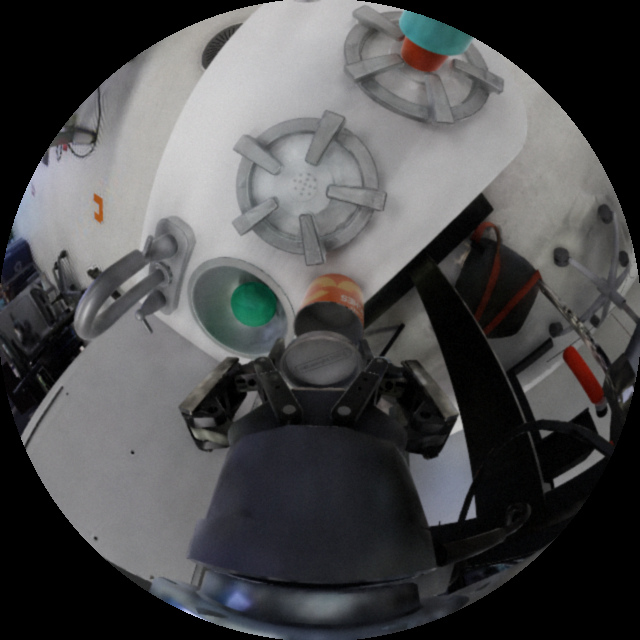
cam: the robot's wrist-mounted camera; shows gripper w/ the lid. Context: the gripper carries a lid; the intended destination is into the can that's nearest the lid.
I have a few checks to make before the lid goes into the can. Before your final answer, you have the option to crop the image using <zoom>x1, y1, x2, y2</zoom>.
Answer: <zoom>240, 290, 380, 430</zoom>
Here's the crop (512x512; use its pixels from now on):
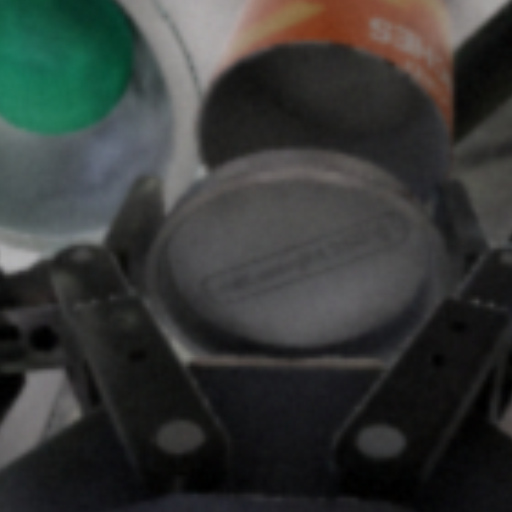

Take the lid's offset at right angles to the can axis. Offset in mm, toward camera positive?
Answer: -4 mm

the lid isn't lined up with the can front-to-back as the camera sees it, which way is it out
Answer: back, away from the camera
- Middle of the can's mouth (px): [322, 150]
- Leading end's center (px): [298, 259]
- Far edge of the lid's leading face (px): [280, 346]
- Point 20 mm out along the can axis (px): [310, 205]
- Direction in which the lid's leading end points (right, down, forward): [0.01, -0.55, 0.84]
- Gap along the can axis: 34 mm
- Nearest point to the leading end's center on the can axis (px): [300, 248]
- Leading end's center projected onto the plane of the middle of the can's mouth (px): [319, 161]
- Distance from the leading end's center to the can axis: 4 mm
